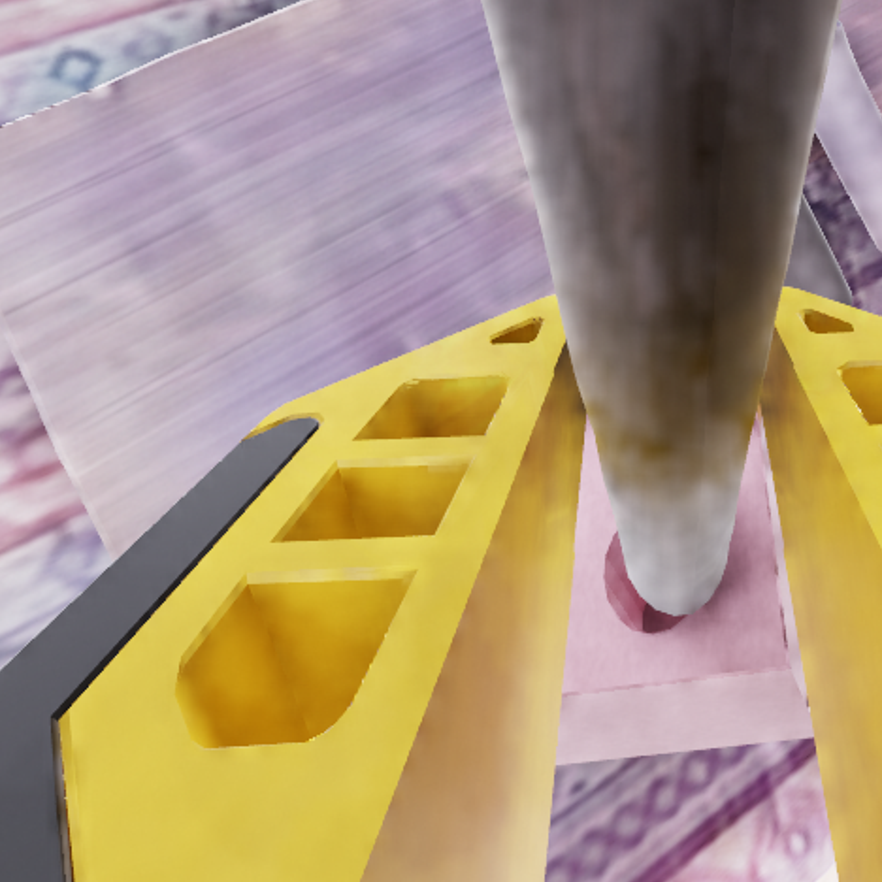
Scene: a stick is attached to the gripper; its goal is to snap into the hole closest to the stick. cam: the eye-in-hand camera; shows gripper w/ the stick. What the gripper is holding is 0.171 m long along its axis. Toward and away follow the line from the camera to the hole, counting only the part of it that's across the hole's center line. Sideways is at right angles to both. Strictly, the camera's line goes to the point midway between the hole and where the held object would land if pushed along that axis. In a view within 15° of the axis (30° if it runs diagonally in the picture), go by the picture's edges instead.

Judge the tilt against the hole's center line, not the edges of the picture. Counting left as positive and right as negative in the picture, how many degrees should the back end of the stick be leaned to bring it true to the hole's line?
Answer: 5°
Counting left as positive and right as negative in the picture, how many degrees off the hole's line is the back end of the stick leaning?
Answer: -5°
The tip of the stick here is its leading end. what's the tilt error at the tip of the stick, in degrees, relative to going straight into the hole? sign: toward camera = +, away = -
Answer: -19°
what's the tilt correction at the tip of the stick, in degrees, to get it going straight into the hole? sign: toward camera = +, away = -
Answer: +19°
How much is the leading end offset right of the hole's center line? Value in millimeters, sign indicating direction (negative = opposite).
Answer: 5.2
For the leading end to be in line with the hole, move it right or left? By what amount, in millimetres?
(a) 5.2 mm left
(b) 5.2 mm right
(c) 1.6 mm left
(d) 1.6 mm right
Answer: a
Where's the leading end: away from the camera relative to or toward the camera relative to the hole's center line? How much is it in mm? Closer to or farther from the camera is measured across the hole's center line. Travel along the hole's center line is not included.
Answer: 3.4 mm toward
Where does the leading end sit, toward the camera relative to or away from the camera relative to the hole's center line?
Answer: Toward
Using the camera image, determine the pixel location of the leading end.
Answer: [675, 546]
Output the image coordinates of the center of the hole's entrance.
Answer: [655, 562]
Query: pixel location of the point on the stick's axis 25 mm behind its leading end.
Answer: [675, 515]
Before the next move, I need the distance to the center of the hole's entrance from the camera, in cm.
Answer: 18.4 cm
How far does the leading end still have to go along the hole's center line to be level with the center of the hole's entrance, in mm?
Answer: 5.8 mm
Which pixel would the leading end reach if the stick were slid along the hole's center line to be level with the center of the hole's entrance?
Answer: [682, 559]
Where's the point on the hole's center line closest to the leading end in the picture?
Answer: [647, 549]
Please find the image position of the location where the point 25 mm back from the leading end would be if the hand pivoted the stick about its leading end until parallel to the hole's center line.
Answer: [642, 483]
